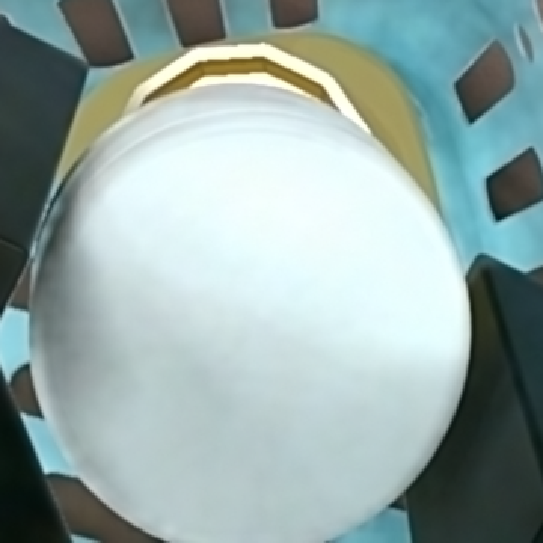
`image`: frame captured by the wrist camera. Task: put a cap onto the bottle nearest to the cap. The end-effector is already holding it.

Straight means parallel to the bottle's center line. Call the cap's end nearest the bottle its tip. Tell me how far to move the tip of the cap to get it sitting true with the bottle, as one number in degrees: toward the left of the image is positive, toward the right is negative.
-6°
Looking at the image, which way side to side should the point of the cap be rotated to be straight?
Right
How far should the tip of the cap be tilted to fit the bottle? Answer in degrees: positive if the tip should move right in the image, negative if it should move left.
+6°
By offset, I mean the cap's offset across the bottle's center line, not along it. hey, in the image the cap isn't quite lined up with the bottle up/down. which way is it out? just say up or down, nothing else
down
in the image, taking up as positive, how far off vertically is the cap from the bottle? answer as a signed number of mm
-13.8 mm
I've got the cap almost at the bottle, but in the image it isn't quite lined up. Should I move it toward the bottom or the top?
top
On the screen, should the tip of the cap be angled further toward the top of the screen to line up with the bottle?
No
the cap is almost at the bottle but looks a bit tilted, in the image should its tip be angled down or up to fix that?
its tip should be angled down.
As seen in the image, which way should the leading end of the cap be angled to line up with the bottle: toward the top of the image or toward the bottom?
bottom
